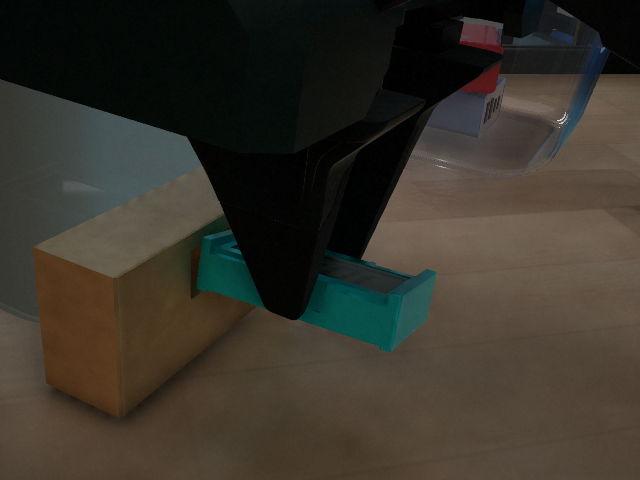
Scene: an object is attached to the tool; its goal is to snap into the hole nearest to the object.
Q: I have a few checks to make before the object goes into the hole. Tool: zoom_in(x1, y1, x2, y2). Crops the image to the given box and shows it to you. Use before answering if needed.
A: zoom_in(140, 110, 510, 480)
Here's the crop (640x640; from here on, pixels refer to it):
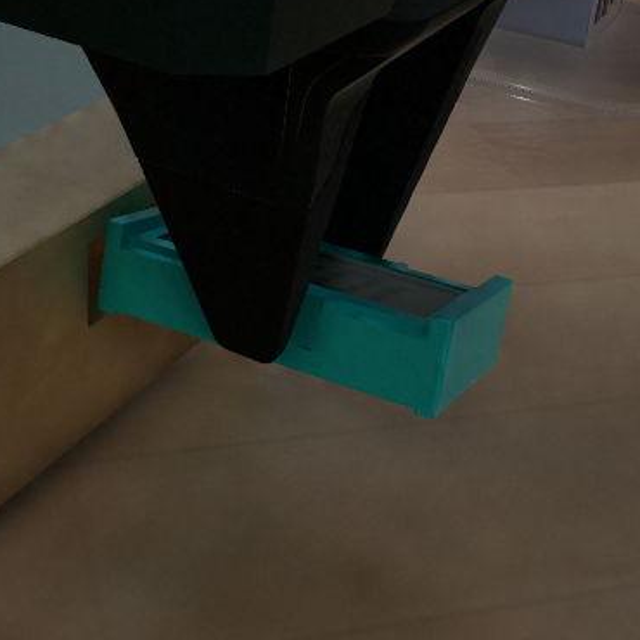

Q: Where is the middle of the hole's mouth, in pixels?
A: (144, 248)

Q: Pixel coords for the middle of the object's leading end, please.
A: (153, 247)

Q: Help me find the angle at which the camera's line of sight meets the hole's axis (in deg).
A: 61°

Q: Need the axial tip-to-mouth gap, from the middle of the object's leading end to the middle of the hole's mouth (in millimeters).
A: 1.9 mm

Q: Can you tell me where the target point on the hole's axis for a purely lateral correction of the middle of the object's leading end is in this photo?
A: (153, 251)

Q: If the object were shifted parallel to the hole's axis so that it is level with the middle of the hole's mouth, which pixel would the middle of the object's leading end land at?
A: (144, 244)

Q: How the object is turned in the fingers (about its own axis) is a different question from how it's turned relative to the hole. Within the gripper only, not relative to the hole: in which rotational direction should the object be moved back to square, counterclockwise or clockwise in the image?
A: Counterclockwise

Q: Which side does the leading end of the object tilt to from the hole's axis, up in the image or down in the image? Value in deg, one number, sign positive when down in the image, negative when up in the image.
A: 2

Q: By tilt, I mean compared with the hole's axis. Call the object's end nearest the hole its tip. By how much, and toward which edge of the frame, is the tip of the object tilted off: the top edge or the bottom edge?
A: 2° toward the bottom edge

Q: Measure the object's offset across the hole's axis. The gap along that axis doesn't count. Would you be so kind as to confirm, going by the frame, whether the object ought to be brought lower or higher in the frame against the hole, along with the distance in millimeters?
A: Lower, 0.7 mm

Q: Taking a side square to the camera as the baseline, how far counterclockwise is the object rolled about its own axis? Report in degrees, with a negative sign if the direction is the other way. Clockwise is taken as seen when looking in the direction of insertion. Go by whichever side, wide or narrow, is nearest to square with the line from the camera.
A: 18

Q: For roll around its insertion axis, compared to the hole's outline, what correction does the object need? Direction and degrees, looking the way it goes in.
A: Counterclockwise 13°

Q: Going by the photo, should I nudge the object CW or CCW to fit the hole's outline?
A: Nudge it 13° CCW.
